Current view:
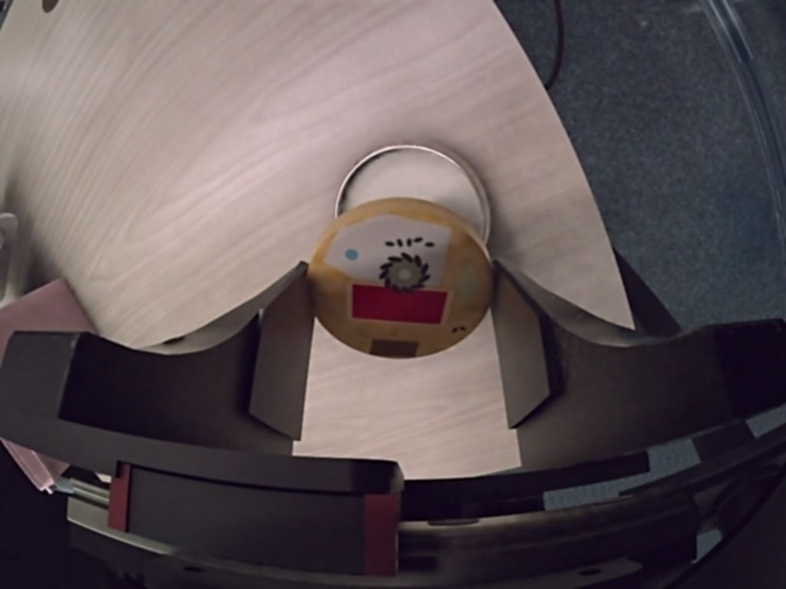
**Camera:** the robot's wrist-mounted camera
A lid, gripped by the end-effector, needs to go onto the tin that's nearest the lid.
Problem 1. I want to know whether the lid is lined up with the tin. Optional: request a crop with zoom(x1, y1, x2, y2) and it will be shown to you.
zoom(240, 90, 610, 460)
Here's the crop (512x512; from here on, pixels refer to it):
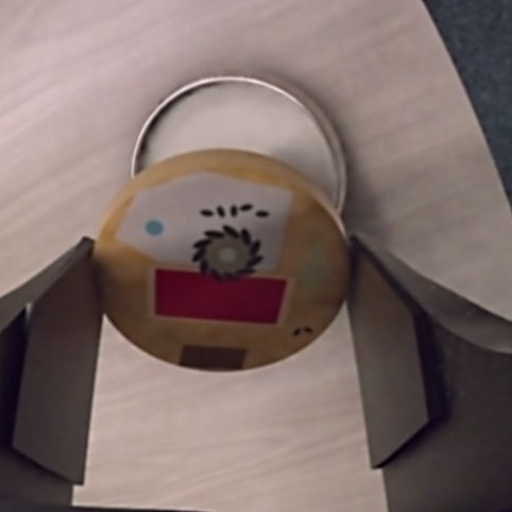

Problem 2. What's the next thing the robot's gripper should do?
Swing the lid's tail end 13° to the left and 14° toward the top of the picture, pivoting on its leading end. Move the lid 3 mm to the left and 17 mm toward the top of the picture. Then slide it straight on.

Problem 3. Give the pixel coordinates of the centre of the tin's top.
x=230, y=183

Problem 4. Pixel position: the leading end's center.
x=221, y=264

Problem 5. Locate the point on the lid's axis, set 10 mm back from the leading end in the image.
x=221, y=287

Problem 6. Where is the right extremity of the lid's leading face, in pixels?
x=346, y=259

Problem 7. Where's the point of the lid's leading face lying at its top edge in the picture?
x=221, y=147

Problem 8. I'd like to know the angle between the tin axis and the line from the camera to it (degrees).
19°

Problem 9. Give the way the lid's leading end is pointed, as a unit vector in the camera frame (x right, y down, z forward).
[0.02, -0.62, 0.78]

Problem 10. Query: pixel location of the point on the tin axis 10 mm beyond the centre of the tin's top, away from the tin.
x=222, y=191

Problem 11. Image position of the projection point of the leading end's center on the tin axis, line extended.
x=211, y=202

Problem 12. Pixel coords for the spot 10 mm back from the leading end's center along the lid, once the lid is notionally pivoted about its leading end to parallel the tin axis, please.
x=211, y=278

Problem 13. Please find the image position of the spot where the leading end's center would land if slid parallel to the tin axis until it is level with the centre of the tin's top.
x=238, y=238
